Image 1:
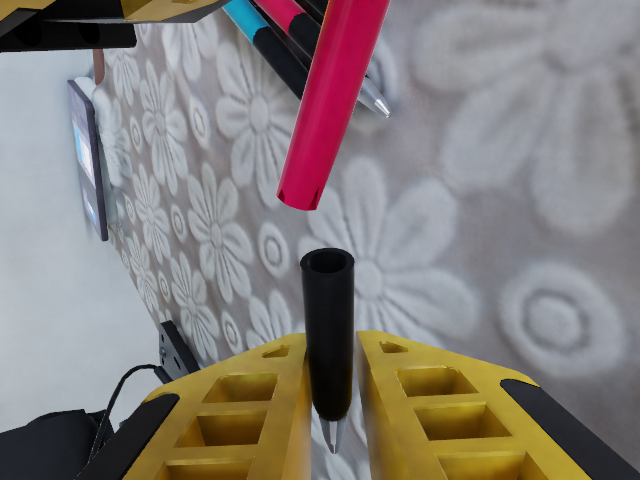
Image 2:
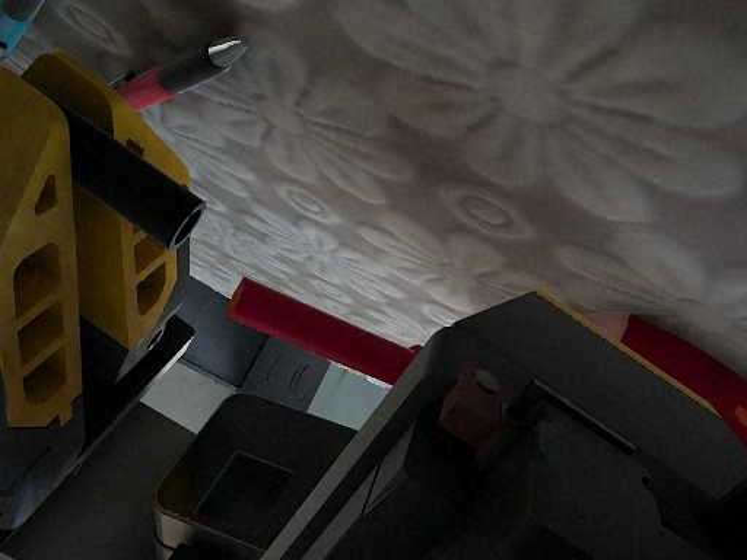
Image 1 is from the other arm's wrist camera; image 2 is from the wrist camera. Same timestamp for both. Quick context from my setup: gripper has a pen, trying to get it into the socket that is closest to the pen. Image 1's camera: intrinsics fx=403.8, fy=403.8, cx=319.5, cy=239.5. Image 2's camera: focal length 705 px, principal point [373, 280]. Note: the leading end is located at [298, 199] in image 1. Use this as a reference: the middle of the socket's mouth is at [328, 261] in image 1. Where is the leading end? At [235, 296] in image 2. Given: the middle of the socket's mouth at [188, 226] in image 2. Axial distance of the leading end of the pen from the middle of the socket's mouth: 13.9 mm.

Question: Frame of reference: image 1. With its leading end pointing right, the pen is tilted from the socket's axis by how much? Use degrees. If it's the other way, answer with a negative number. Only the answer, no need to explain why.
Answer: -19

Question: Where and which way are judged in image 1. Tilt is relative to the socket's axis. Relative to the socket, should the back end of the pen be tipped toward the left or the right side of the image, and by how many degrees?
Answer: Toward the left side, 19 degrees
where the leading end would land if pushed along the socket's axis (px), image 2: [168, 249]
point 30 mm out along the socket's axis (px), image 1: [322, 91]
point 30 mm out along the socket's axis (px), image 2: [329, 326]

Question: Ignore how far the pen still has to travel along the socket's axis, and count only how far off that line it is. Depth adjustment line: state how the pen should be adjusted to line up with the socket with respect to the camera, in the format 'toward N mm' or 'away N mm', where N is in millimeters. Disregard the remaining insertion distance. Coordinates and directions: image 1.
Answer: away 3 mm

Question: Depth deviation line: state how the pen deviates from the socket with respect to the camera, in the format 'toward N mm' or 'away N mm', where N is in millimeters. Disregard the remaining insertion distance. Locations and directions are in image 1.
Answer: toward 3 mm
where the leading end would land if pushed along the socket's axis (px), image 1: [303, 270]

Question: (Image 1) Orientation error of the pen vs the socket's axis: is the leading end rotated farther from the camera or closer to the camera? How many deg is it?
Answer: 3° farther
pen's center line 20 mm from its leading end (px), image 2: [337, 339]
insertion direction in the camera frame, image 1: [0.04, 0.88, 0.48]
